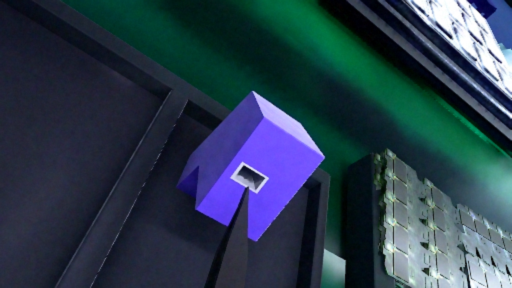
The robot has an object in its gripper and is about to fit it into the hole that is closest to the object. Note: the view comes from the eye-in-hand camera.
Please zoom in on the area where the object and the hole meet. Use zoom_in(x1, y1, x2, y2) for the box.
zoom_in(190, 140, 310, 260)
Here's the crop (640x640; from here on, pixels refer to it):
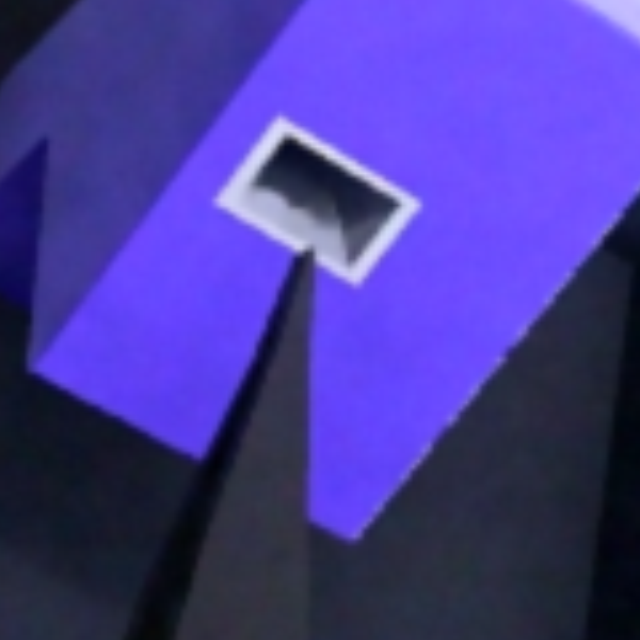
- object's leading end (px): (304, 255)
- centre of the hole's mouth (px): (318, 202)
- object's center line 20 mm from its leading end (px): (260, 439)
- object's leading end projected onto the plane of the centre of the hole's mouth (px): (287, 159)

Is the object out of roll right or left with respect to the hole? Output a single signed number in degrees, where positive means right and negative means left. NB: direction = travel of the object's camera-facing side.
+13.2

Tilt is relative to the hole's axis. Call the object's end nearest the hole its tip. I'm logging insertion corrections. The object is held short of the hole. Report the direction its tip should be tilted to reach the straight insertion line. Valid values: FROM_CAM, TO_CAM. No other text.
FROM_CAM

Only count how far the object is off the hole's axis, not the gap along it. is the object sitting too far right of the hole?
no

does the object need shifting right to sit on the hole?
yes

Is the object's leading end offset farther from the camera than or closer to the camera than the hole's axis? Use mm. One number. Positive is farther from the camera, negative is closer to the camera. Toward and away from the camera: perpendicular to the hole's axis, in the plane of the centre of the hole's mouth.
-4

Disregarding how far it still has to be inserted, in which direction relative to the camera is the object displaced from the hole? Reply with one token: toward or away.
toward
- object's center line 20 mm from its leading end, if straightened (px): (334, 421)
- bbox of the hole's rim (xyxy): [234, 133, 402, 270]

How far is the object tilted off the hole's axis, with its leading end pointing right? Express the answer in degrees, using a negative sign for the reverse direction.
+12.7
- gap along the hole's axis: 15 mm
